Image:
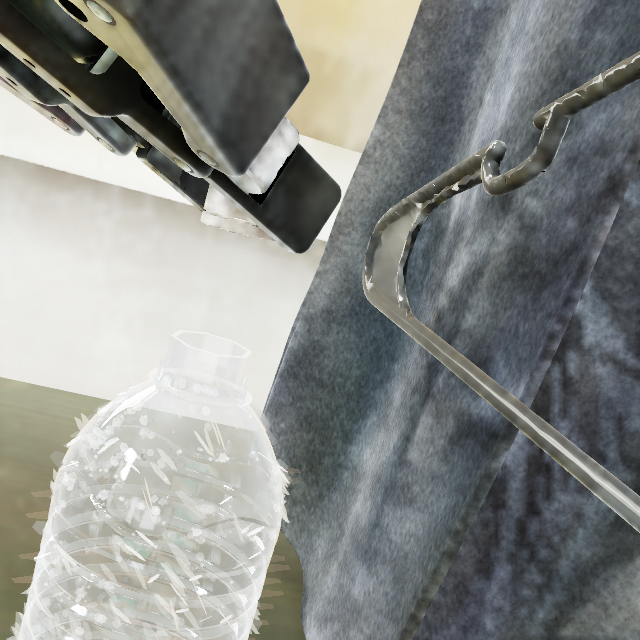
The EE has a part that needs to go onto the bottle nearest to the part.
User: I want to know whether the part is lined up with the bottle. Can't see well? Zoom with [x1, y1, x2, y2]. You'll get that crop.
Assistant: [110, 160, 360, 410]
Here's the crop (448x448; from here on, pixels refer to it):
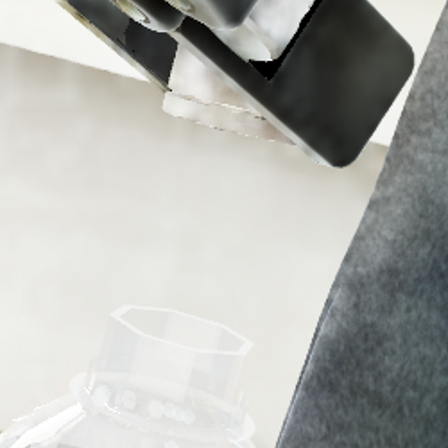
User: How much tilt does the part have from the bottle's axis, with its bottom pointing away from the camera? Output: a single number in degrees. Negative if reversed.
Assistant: -3
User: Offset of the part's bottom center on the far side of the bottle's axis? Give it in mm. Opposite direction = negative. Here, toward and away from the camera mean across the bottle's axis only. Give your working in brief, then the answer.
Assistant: Bottom at (253, 131), bottle at (183, 329)
Gap along the axis ≈ 32.1 mm
Pushed straight on, it lands at (200, 328)
Its miss has a component of 5.6 px away from the camera
Scale that way ≈ 1.52 px/mm
Offset = 5.6 / 1.52 = 3.7 mm
Answer: +3.7
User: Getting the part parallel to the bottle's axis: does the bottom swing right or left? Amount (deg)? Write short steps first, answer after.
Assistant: Bottom at (253, 131)
10 mm back along its center line: (268, 66)
If it were straight, that would be at (270, 67)
The difference has a component of 2.7 px left
At about 6.62 px/mm, that's 2.7 / 6.62 = 0.4 mm
Its back end leans asin(0.4 / 10) = 2° that way, so its bottom points right
Answer: 2° left
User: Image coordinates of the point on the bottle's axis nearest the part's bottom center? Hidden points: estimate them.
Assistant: (236, 129)
